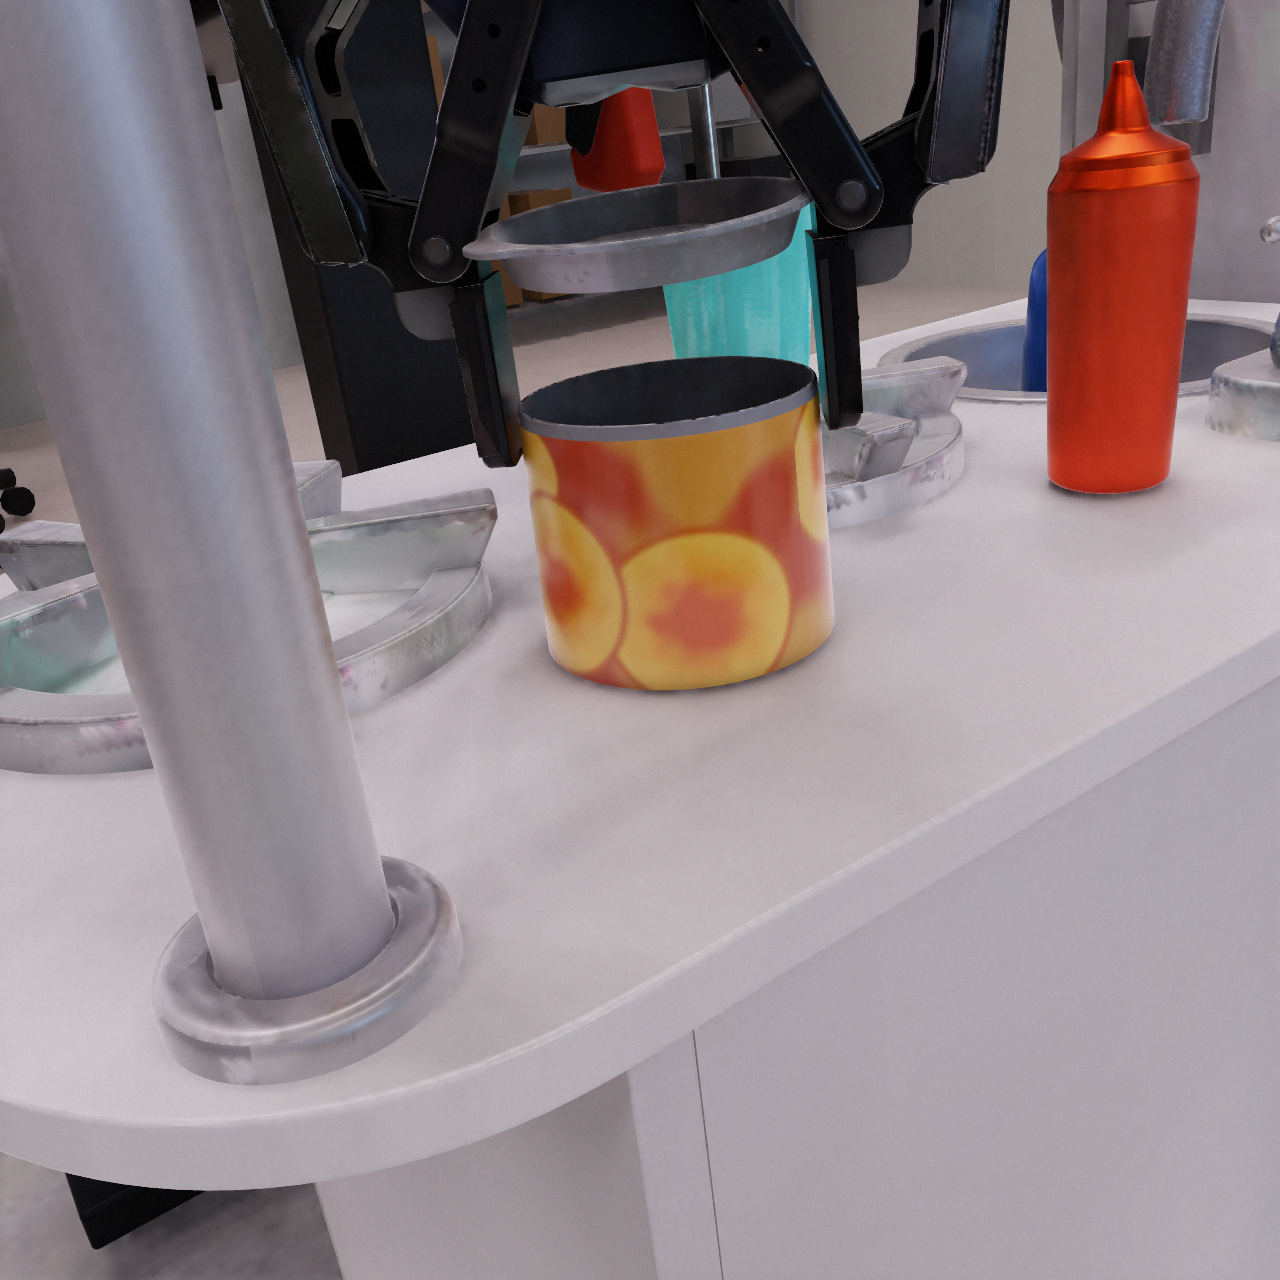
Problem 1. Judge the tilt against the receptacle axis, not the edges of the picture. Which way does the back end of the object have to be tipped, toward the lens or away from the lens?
Away from the lens

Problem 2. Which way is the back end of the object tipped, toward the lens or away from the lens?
Toward the lens

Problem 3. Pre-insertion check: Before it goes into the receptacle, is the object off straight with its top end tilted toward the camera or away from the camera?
Its top end is tilted 5° toward the camera.

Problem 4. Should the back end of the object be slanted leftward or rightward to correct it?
It should be slanted rightward.
